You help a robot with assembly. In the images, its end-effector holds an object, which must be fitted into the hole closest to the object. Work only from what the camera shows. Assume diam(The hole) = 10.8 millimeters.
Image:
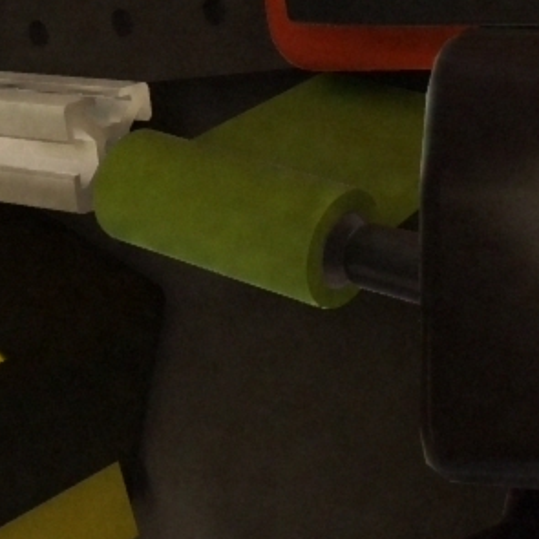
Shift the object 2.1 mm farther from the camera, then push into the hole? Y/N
No. That move goes the wrong way. Tilt the object's rear end 2.0 degrees down in the image and 4.6 degrees farther from the camera, pivoting on its leading end. Shift the object 2.1 mm closer to the camera. Then push it straight in.
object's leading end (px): (355, 251)
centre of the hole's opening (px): (344, 249)
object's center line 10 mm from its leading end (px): (407, 265)
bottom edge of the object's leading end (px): (346, 280)
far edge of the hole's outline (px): (363, 254)
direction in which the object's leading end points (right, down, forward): [-0.83, -0.16, 0.53]
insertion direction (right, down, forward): [-0.86, -0.21, 0.46]
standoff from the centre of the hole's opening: 0.5 mm
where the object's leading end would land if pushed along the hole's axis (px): (352, 250)
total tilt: 5.0 degrees
